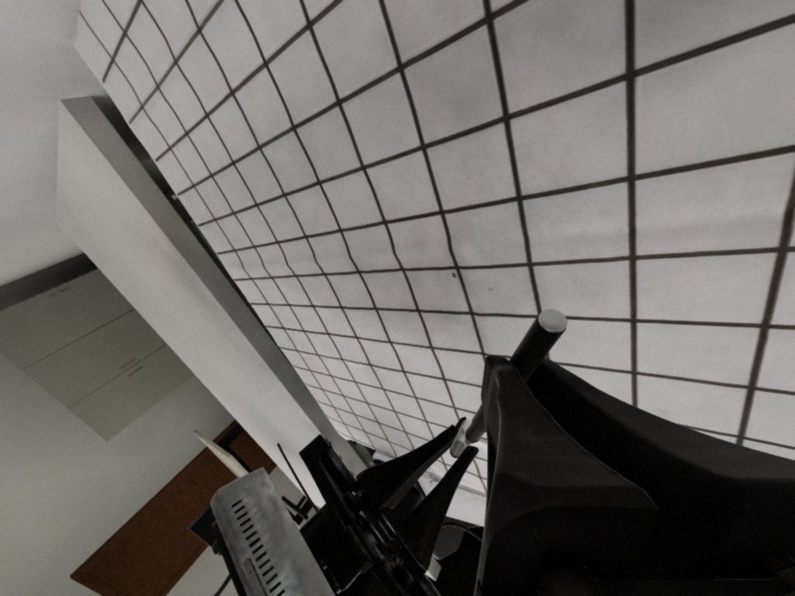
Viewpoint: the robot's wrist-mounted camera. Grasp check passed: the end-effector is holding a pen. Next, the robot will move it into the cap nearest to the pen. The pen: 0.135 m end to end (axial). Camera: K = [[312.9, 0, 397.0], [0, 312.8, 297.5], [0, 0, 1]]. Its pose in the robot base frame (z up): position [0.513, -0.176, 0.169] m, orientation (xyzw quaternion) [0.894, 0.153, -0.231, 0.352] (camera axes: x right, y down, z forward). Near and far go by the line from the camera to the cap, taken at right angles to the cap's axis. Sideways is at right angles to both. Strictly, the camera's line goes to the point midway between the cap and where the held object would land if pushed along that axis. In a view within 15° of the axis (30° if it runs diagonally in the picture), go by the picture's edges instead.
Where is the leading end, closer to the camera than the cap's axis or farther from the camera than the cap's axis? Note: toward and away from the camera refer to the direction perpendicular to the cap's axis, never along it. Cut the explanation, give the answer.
Closer
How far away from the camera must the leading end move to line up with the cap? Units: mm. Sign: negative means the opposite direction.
+9.5
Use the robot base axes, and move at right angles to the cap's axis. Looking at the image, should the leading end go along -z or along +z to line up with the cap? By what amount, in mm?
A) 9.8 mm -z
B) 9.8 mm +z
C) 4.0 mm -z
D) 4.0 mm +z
A
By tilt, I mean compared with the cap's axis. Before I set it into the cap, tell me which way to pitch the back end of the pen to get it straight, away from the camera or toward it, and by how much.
Away from the camera by 9°
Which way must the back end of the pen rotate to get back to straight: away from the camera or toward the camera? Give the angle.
Away from the camera, 9°
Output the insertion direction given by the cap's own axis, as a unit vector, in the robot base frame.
[0.04, -1.00, -0.01]
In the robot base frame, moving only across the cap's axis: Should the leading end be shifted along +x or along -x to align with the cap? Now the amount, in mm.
-x, 2.7 mm
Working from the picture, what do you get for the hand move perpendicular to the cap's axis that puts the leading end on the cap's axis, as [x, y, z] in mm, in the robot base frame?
[-2.7, 0.0, -9.8]
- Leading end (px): (468, 441)
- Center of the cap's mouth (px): (469, 426)
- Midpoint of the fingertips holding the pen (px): (512, 374)
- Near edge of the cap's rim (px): (466, 432)
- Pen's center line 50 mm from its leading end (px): (486, 415)
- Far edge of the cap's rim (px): (472, 421)
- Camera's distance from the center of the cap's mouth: 22.2 cm
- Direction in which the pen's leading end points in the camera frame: [0.00, 0.62, 0.79]
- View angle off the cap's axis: 29°
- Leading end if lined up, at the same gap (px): (470, 425)
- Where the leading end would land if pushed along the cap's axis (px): (467, 442)
